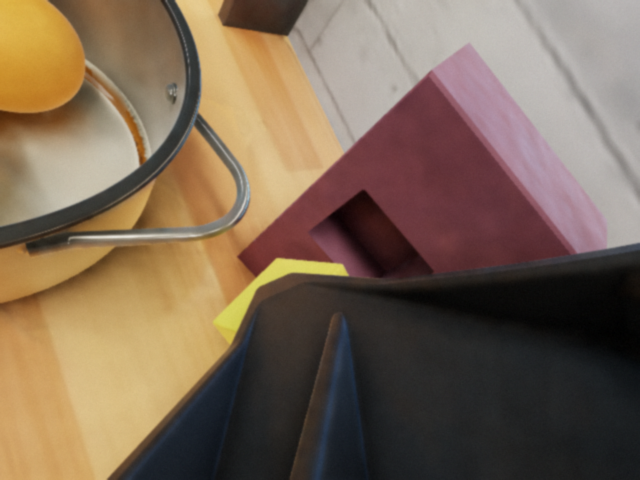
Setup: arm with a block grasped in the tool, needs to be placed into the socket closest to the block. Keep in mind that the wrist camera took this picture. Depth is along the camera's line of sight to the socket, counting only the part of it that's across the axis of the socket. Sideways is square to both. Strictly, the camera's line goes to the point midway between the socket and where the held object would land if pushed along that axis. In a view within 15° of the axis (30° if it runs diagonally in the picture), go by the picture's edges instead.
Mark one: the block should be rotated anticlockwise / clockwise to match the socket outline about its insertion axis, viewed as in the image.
anticlockwise

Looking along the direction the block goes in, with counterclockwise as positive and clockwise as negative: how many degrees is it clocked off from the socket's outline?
-23.7°

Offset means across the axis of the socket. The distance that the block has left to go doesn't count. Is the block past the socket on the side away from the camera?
Yes

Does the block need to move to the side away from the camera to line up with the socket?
No

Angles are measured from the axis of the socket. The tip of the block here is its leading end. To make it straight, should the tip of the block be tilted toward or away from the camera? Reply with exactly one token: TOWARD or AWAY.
AWAY

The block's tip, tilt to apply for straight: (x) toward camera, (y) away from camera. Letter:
y
